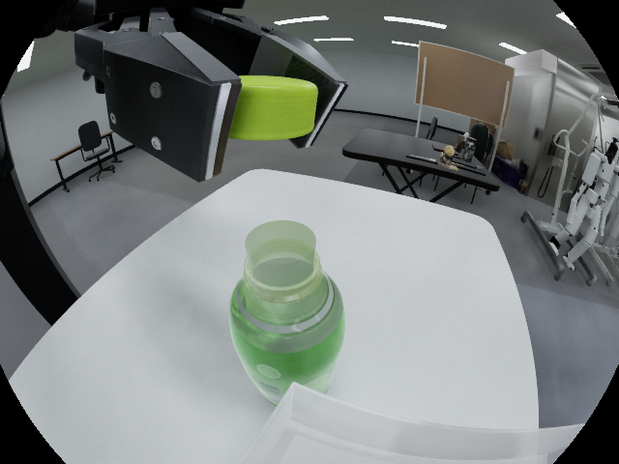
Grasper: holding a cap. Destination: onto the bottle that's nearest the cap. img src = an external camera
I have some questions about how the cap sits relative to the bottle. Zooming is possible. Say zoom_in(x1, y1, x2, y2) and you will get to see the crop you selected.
zoom_in(100, 50, 400, 350)
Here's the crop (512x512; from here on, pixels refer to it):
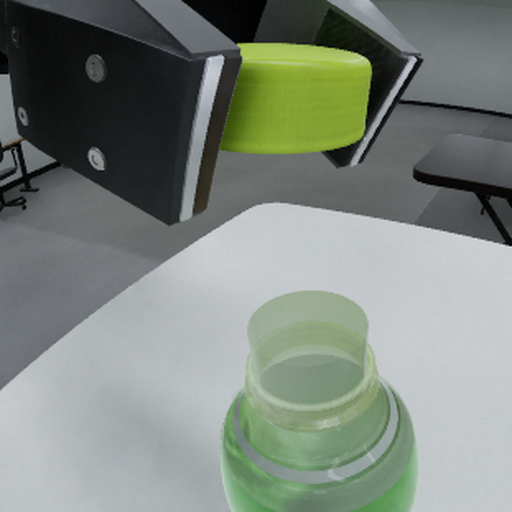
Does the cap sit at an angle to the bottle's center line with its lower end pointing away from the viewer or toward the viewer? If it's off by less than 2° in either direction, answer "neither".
away
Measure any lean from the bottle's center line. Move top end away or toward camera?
away
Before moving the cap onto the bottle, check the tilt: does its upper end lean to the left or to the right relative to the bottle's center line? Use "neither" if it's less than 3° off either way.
right
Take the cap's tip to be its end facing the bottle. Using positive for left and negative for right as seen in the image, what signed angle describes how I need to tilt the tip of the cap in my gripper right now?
-5°
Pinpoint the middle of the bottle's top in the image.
[307, 323]
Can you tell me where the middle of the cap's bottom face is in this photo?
[272, 122]
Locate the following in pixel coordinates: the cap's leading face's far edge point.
[274, 102]
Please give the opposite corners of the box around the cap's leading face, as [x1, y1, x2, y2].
[180, 102, 364, 154]
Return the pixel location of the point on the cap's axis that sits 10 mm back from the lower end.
[276, 63]
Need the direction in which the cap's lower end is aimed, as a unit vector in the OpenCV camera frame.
[-0.13, 0.73, 0.67]
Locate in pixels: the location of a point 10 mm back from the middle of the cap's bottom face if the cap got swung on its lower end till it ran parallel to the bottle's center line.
[270, 63]
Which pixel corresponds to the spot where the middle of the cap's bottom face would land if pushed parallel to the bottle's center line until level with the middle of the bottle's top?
[288, 323]
